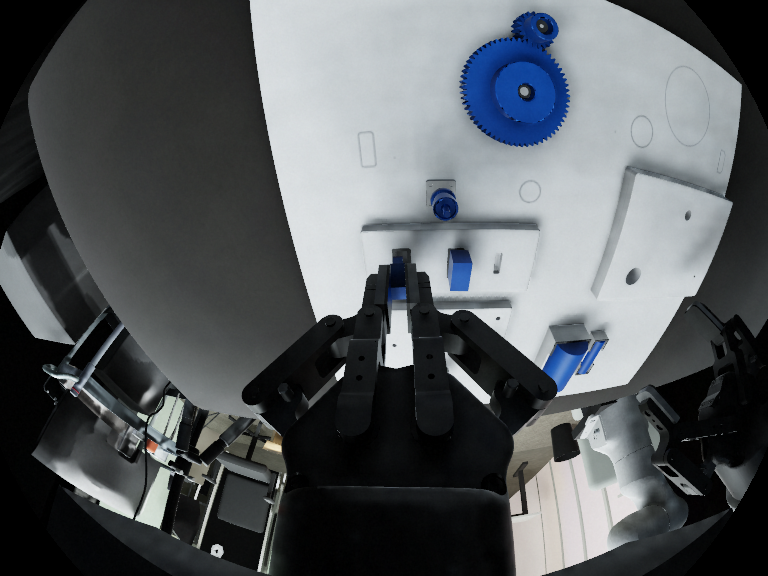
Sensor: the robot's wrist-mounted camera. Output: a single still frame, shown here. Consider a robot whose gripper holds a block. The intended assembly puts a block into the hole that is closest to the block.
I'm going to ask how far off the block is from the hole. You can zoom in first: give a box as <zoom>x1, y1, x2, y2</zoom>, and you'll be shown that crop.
<zoom>350, 230, 450, 330</zoom>
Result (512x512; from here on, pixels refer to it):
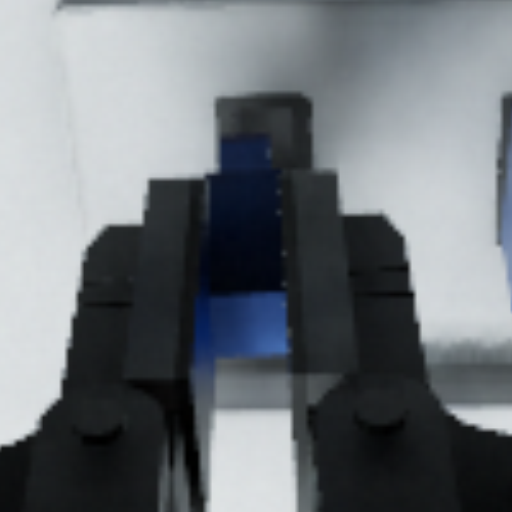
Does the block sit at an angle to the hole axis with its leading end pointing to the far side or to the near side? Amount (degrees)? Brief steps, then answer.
If it were straight, the block would be seen about 33° from end-on
It's seen about 36° from end-on
Its rear end leans 36 - 33 = 3° to the far side, so its leading end points to the near side
Final answer: Near side, 3 degrees
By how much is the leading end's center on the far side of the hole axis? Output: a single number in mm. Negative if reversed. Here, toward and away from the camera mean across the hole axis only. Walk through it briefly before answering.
Leading end at [248, 192], hole at [266, 174]
Gap along the axis ≈ 1.8 mm
Pushed straight in, it lands at [248, 184]
Its miss has a component of 11.5 px to the far side
Scale that way ≈ 6.54 px/mm
Offset = 11.5 / 6.54 = 1.8 mm
Final answer: +1.8
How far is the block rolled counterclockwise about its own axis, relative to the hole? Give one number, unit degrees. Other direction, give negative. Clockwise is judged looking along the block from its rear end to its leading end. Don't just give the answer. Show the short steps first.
Across its leading end, its midline runs from [223, 193] to [273, 190]
Matched to the hole, that would run from [223, 193] to [273, 191]
So it's rolled about 0°
Final answer: 0
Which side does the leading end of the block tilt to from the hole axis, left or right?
Left
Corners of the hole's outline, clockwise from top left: [234, 109], [291, 107], [296, 235], [242, 236]
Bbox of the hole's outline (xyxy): [234, 107, 296, 236]
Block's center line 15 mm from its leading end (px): [248, 265]
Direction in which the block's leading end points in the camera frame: [0.04, -0.64, 0.76]
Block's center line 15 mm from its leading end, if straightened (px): [243, 261]
